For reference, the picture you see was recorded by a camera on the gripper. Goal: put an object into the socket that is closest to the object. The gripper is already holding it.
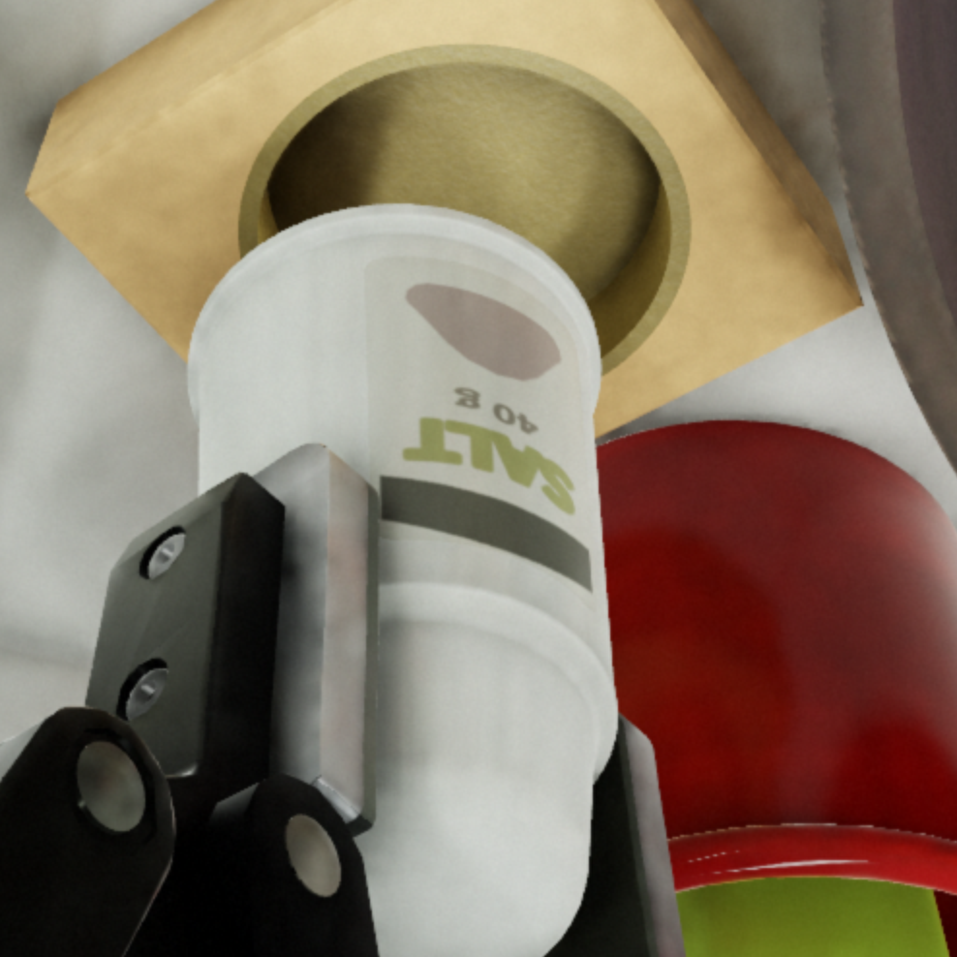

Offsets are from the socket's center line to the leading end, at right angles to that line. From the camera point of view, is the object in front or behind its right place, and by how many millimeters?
Behind, 2.6 mm
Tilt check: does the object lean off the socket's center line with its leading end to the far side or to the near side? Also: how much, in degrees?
0°
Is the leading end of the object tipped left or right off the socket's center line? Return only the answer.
left
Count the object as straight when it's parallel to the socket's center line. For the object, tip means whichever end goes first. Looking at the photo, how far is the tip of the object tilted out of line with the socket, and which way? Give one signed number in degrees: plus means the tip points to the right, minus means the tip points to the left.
-3°
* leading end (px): [394, 369]
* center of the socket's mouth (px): [464, 242]
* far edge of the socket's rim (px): [460, 401]
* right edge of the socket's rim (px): [670, 244]
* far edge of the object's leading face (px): [395, 519]
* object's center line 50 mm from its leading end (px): [406, 728]
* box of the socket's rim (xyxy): [259, 63, 671, 400]
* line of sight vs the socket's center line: 35°
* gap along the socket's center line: 21.4 mm
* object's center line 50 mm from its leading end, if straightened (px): [382, 725]
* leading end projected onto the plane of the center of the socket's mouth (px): [398, 259]
